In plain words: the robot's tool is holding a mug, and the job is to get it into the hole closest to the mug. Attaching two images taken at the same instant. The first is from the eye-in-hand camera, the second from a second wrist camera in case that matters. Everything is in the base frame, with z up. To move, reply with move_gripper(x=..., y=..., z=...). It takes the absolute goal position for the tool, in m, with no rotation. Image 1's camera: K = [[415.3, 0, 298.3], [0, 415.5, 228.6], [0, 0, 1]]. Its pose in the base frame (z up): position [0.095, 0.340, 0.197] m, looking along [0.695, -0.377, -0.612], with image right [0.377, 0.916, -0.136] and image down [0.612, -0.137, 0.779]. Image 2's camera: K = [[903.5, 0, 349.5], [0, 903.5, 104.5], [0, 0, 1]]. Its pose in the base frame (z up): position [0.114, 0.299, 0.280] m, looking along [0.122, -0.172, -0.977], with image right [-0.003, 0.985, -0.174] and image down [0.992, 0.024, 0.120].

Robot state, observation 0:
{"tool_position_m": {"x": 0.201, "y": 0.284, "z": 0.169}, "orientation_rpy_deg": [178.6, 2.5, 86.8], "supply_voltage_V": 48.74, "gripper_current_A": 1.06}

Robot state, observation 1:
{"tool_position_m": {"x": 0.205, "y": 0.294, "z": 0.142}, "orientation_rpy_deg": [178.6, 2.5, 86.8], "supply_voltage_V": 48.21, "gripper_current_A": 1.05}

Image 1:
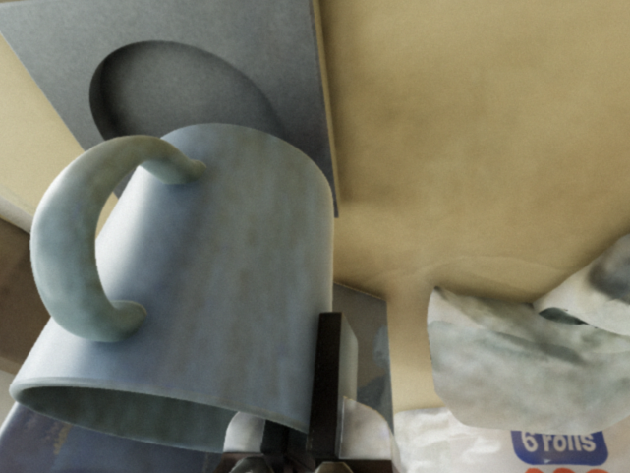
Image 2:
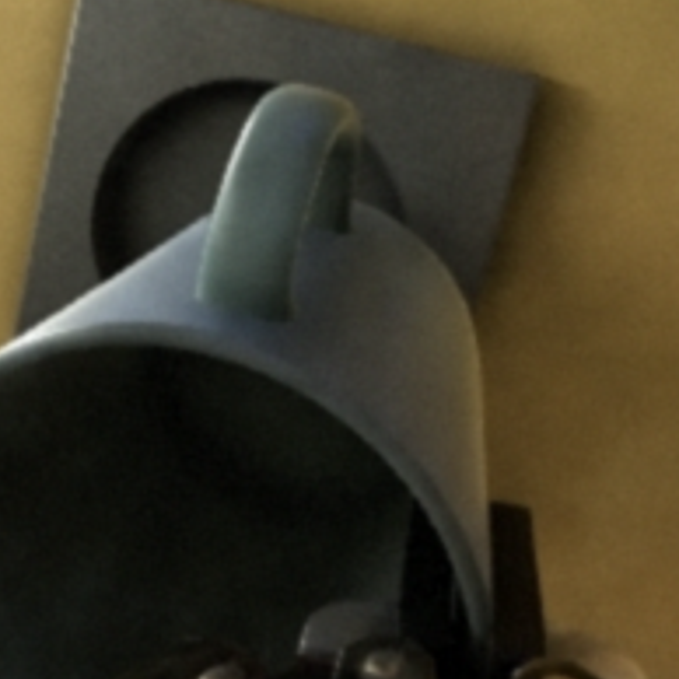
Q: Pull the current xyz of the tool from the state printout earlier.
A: {"x": 0.205, "y": 0.294, "z": 0.142}
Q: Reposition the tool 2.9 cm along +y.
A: move_gripper(x=0.205, y=0.323, z=0.142)
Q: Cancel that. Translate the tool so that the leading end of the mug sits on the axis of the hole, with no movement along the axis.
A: move_gripper(x=0.187, y=0.271, z=0.142)
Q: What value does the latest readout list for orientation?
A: [178.6, 2.5, 86.8]
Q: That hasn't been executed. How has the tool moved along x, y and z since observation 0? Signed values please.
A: {"x": 0.004, "y": 0.010, "z": -0.027}
